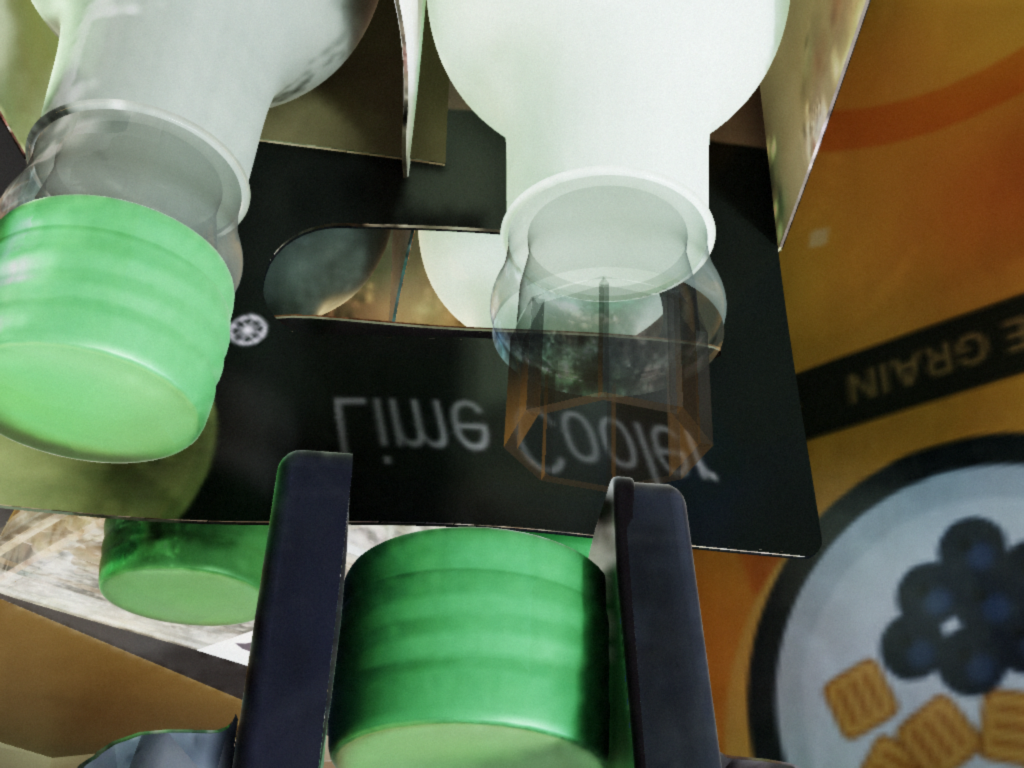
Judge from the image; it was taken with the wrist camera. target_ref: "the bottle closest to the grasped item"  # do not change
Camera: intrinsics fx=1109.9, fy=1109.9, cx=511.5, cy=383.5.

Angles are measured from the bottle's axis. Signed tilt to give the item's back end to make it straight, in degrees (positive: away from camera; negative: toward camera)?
+4.5°
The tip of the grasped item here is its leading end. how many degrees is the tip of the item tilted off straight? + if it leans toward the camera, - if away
-4.5°
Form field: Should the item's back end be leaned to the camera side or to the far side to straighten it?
The back end should be leaned 4.5° to the far side.
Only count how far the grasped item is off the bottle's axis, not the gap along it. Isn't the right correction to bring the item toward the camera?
Yes
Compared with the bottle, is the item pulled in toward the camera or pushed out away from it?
Pushed out
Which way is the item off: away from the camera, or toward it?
away
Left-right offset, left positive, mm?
12 mm
